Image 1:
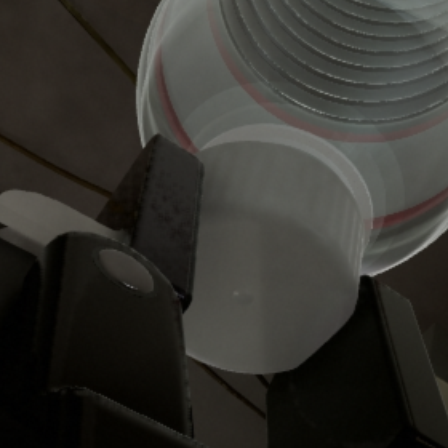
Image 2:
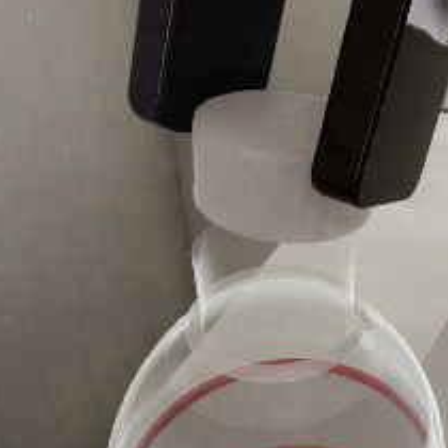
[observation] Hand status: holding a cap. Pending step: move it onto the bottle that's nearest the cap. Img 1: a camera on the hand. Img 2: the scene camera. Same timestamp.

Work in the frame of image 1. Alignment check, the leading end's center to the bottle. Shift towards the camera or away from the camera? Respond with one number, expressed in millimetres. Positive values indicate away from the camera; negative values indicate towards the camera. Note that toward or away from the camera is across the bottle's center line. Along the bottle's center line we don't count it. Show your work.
Image 1: leading end at [258, 232], bottle at [275, 213]
Image 2: leading end at [286, 196], bottle at [279, 311]
Let g be the gap along the axis, d the offset away from image 1's camera, and s the offset to the right in image 1
s ≈ -1.3 mm
In image 1 it looks 3.0 mm out along the axis: 0.59 g + 0.81 d + 0.01 s = 3.0
In image 2 it looks 18.2 mm out along the axis: 0.78 g - 0.58 d - 0.22 s = 18.2
Solving: g = 16.7 mm, d = -8.4 mm
So: +8.4

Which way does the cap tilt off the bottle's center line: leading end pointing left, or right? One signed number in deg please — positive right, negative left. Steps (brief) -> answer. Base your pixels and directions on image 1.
Leading end at [258, 232]
10 mm back along its center line: [246, 281]
If it were straight, that would be at [239, 279]
The difference has a component of 7.6 px right
At about 8.28 px/mm, that's 7.6 / 8.28 = 0.9 mm
Its rear end leans asin(0.9 / 10) = 5° that way, so its leading end points left
So: -5

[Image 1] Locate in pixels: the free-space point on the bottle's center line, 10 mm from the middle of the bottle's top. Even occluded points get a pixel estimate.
[260, 253]

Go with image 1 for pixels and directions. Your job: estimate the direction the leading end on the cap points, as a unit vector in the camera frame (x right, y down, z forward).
[0.12, -0.58, 0.80]

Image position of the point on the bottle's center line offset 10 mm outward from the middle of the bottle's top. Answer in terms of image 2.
[277, 260]

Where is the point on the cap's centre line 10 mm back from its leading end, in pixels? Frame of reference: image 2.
[290, 137]

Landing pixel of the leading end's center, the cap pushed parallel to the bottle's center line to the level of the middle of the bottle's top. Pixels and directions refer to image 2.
[288, 281]

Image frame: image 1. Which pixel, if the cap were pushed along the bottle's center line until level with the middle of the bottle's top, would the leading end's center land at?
[284, 166]

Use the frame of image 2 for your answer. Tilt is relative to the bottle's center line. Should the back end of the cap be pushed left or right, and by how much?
Left, 5°

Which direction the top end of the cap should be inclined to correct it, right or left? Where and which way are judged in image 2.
It should be inclined to the left.

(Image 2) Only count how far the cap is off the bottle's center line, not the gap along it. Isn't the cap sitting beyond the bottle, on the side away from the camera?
Yes

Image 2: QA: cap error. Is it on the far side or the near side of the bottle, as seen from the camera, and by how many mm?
Far side, 8.3 mm
